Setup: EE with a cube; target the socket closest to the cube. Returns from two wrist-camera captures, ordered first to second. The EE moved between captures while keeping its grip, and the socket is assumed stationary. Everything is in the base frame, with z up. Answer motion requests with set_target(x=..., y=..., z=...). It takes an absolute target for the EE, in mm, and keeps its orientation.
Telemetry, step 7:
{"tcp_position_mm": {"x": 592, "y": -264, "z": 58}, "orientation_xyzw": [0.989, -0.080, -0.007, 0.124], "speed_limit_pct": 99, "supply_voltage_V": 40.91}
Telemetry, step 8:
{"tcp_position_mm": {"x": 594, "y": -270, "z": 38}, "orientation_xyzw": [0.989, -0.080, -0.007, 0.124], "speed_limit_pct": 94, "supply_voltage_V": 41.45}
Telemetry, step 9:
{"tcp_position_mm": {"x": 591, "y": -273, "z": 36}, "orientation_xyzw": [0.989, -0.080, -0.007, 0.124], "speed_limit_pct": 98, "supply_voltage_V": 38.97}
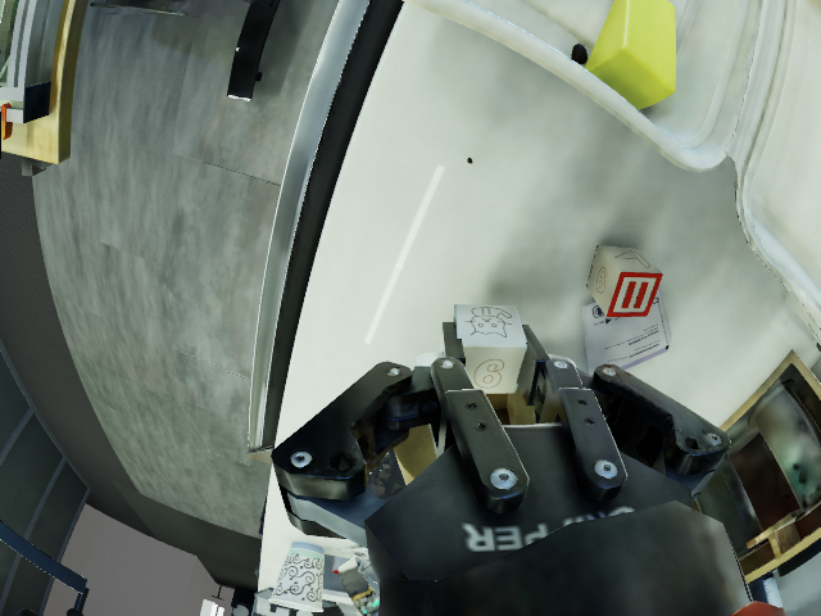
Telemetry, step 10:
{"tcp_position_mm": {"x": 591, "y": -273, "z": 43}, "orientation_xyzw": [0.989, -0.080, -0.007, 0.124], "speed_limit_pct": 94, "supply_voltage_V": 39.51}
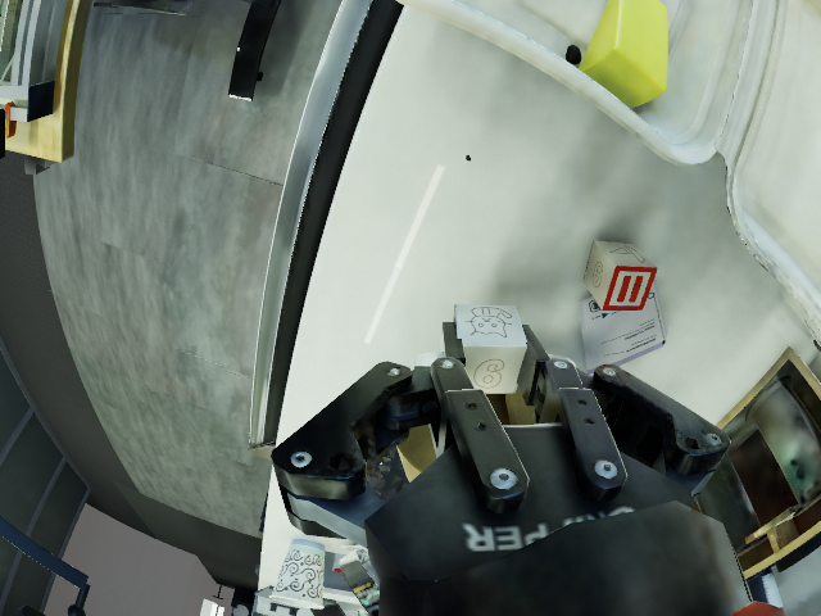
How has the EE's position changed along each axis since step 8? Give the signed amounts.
{"x": -3, "y": -3, "z": 5}
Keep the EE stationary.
set_target(x=591, y=-273, z=43)
